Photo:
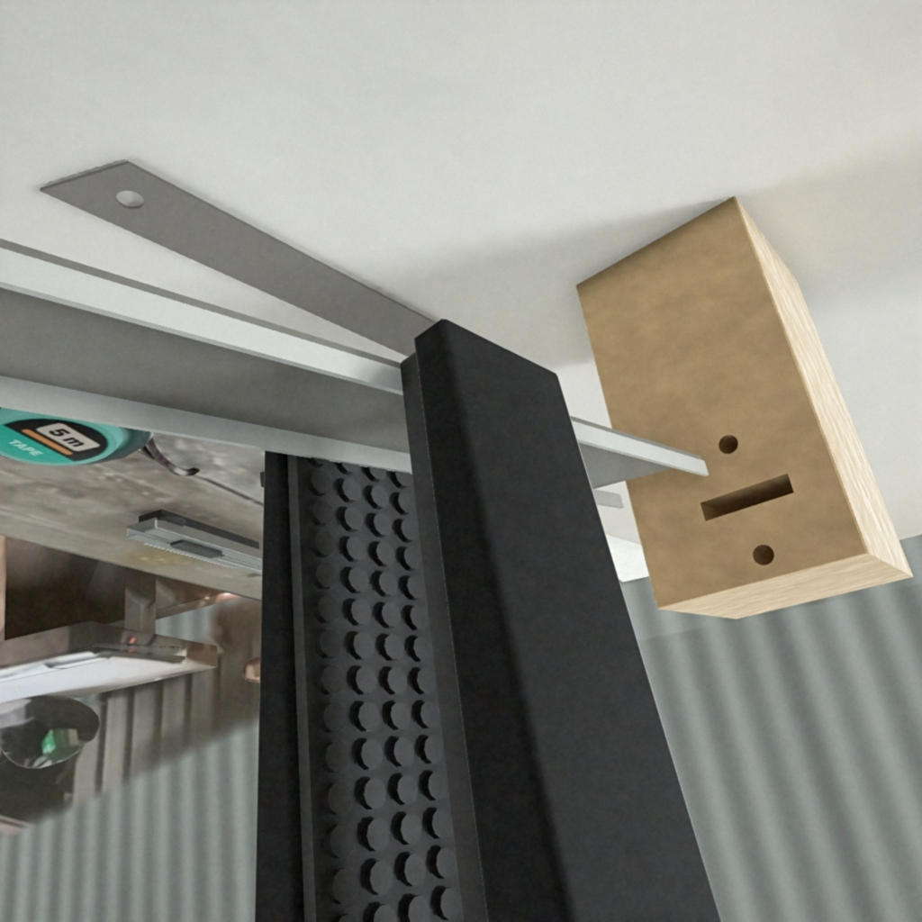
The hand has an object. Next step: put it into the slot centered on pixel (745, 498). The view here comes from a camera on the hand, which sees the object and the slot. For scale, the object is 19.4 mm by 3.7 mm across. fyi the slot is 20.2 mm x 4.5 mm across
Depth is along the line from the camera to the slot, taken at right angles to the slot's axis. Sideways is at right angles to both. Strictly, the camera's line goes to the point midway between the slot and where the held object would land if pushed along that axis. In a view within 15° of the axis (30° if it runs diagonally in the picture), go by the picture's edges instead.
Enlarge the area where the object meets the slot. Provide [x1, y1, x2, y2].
[580, 320, 870, 610]
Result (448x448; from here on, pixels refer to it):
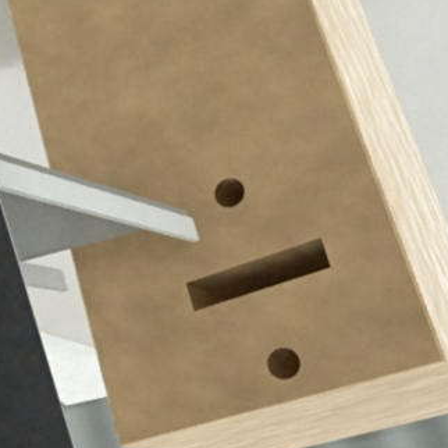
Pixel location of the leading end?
(124, 253)
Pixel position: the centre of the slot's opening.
(255, 275)
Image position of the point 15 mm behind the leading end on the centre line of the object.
(63, 239)
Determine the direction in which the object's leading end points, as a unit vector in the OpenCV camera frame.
[0.68, 0.13, 0.72]
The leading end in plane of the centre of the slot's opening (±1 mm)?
No
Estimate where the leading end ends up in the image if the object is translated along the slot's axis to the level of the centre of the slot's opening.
(216, 293)
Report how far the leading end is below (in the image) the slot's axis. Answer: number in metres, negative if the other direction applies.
+0.005
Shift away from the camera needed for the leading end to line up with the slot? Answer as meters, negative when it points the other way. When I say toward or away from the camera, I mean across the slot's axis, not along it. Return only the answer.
-0.004
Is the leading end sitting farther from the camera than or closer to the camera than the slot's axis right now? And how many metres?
0.004 m farther
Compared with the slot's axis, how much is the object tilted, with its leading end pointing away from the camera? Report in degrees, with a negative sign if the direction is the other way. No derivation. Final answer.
-1
